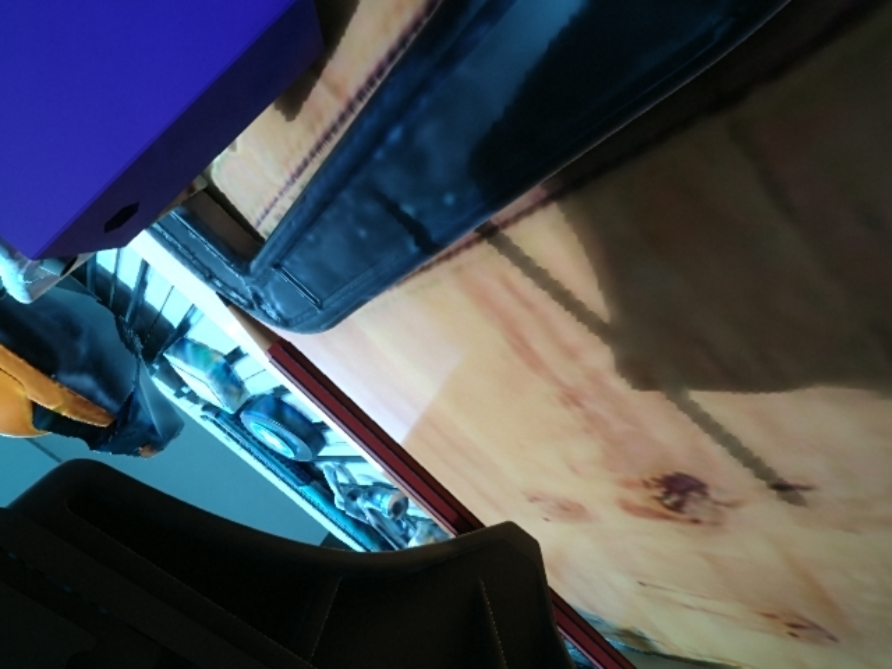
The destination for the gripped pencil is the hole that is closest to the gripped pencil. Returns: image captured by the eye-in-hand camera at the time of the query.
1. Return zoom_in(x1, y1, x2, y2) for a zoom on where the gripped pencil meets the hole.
zoom_in(50, 140, 310, 400)
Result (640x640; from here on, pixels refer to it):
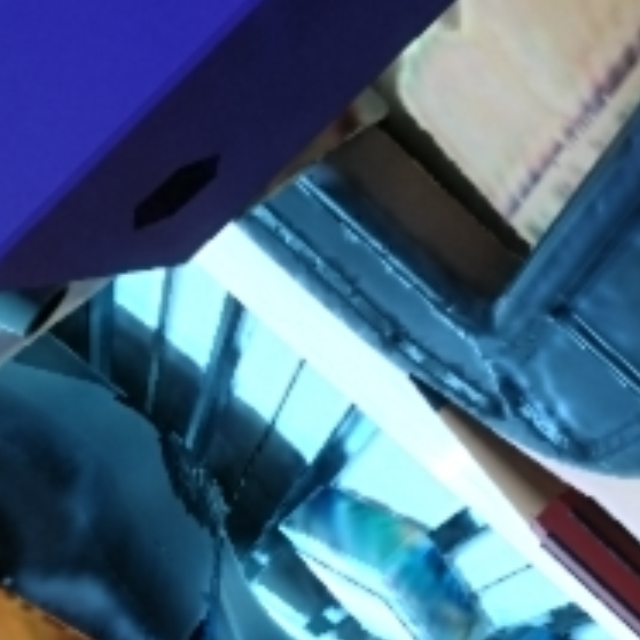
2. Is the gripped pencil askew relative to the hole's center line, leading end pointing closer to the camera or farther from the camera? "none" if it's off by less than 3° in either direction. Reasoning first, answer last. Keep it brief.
If it were straight, the gripped pencil would be seen about 86° from end-on
It's seen about 74° from end-on
Its tail end leans 86 - 74 = 12° closer to the camera, so its leading end points farther from the camera
So: Farther
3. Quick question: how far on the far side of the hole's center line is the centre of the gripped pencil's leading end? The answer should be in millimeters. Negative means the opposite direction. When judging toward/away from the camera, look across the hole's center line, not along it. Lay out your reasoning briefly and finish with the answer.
Leading end at [409, 375], hole at [176, 192]
Gap along the axis ≈ 27.9 mm
Pushed straight in, it lands at [185, 172]
Its miss has a component of 9.6 px closer to the camera
Scale that way ≈ 3.03 px/mm
Offset = 9.6 / 3.03 = 3.2 mm
So: -3.2
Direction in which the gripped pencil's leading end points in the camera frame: [-0.71, -0.70, -0.08]
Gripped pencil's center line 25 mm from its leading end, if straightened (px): [589, 537]
